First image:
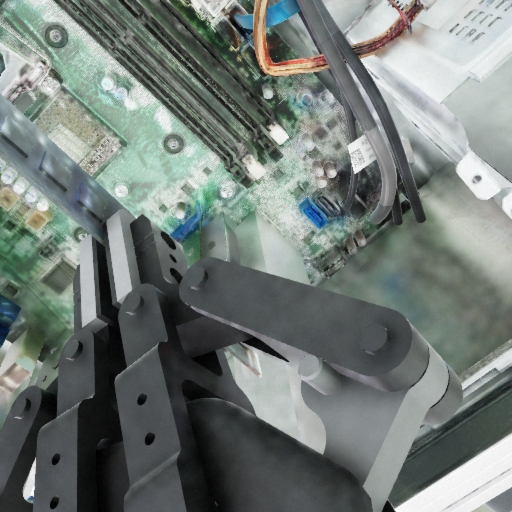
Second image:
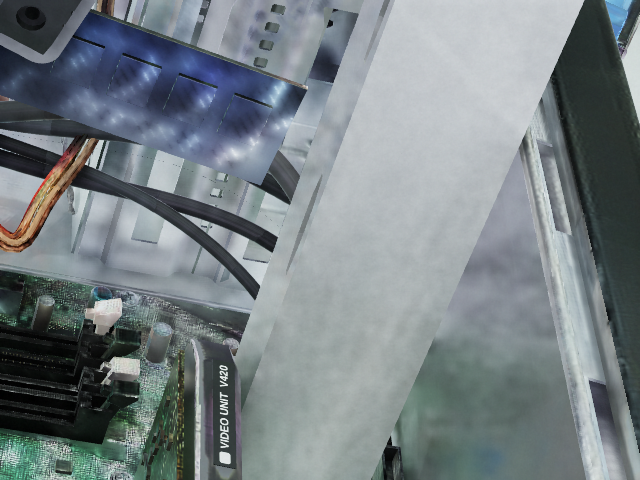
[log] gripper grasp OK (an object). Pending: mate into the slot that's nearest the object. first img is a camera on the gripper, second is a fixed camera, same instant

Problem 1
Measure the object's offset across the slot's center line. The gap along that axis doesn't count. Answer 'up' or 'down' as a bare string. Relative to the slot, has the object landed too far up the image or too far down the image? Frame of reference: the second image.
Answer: up

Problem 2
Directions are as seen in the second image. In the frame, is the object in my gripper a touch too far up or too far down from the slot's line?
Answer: up

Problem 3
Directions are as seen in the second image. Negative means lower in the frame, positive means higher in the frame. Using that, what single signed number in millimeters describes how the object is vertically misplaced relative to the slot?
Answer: +19.4 mm

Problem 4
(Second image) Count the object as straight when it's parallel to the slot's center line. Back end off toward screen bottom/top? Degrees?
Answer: Toward screen top, 8°
